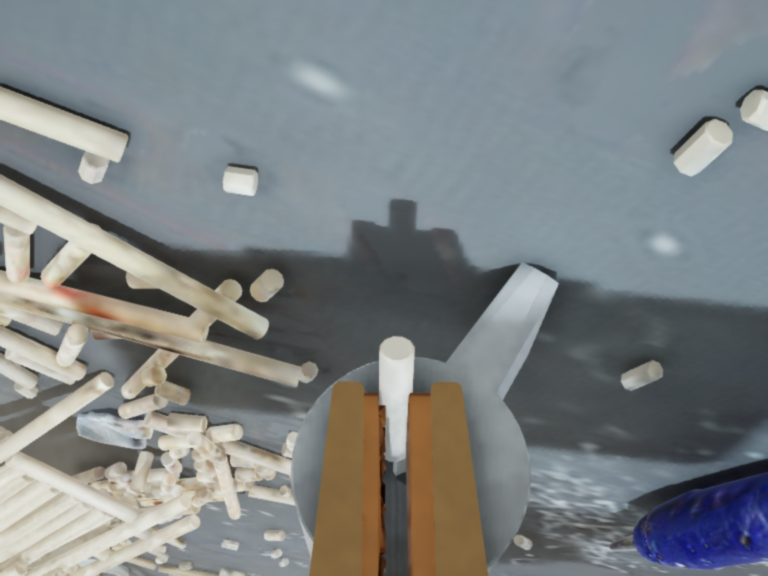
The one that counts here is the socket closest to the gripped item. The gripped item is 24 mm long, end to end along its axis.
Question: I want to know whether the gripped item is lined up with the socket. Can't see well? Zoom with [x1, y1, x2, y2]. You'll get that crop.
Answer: [250, 290, 510, 550]
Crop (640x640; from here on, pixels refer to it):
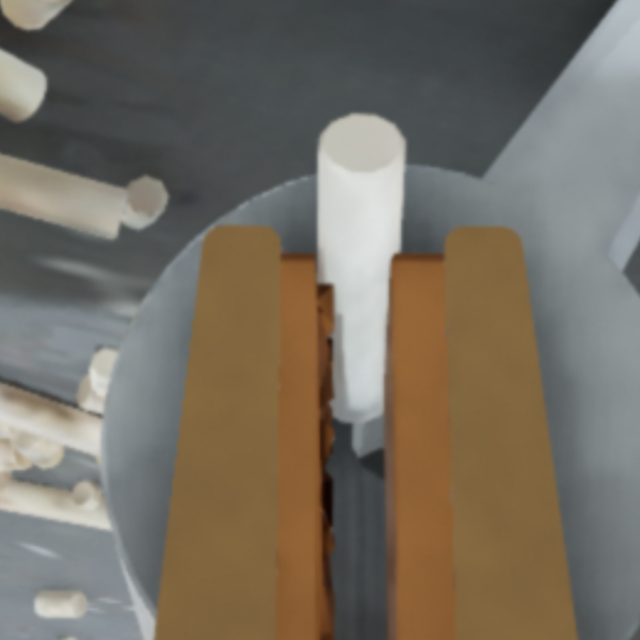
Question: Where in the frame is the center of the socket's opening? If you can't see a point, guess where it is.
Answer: (397, 436)
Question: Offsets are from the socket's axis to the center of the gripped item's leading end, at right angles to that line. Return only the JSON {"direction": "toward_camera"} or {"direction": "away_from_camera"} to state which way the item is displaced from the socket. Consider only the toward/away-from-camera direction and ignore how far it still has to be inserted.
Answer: {"direction": "toward_camera"}
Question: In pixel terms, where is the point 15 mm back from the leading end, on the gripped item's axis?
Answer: (359, 241)
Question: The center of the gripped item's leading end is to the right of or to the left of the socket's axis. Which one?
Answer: left
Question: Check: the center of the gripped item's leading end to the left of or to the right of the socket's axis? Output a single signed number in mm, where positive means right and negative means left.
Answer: -3.1
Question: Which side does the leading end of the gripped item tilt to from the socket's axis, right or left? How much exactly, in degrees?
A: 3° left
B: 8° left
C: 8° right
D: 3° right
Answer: D
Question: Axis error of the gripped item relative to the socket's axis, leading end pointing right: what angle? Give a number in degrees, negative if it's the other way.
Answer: 3
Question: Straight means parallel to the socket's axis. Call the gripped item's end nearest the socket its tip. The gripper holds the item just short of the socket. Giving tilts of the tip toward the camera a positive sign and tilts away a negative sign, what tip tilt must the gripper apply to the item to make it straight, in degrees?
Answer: -18°
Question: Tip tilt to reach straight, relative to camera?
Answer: 18° away from the camera.
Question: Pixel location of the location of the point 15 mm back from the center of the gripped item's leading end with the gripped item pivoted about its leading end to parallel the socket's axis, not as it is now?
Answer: (362, 316)
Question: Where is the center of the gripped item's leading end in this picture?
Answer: (354, 393)
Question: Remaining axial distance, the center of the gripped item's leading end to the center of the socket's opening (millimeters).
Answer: 11.2 mm
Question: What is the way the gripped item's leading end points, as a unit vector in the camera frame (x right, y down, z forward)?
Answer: [-0.01, 0.70, 0.72]
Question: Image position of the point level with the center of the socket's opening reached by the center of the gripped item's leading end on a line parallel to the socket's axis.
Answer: (349, 441)
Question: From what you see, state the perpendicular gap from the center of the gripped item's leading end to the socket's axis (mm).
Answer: 3.2
